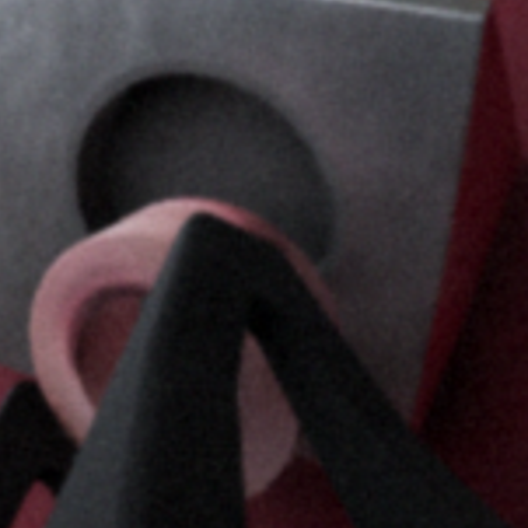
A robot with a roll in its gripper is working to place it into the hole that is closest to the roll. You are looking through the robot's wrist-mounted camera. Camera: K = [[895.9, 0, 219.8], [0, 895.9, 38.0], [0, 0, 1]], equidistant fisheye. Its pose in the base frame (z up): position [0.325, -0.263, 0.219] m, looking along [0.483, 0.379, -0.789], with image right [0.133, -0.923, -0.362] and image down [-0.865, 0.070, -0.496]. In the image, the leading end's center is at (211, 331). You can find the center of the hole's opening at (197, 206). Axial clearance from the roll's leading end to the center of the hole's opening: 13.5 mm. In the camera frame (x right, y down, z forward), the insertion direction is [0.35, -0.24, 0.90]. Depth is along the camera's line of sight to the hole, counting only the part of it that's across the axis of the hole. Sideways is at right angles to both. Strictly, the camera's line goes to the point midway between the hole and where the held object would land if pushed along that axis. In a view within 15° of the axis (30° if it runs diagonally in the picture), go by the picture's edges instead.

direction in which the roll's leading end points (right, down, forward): [0.45, -0.12, 0.89]
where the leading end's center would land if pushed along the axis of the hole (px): (240, 290)

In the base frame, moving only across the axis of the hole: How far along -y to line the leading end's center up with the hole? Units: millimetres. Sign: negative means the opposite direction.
-5.2

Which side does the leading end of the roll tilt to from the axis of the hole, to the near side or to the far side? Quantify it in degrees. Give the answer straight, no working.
far side, 2°

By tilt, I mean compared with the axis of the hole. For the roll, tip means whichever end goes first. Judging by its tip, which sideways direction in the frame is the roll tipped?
Right

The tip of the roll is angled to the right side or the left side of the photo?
It is angled to the right side.

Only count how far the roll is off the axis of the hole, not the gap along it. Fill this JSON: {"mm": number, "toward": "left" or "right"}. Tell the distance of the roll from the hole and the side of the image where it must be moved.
{"mm": 14.6, "toward": "left"}

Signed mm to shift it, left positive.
14.6 mm

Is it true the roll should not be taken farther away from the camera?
Yes

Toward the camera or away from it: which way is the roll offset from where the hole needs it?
Away

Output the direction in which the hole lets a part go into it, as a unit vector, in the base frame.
[0.69, 0.00, -0.72]

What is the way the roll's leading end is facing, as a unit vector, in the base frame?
[0.59, -0.09, -0.80]
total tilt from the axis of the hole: 9°
